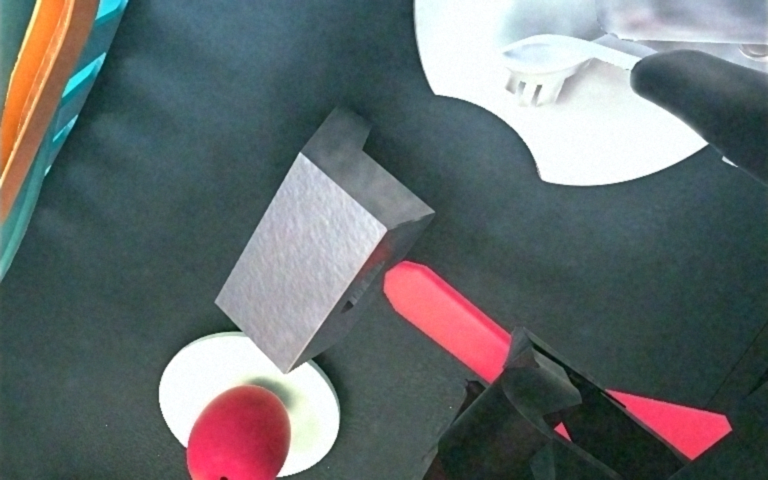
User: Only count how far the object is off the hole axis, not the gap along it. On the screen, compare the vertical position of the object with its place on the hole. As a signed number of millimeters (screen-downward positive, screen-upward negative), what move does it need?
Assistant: +10.5 mm
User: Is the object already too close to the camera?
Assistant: No
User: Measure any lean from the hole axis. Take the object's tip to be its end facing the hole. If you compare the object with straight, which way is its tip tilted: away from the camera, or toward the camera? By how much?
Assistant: Away from the camera, 3.3 degrees
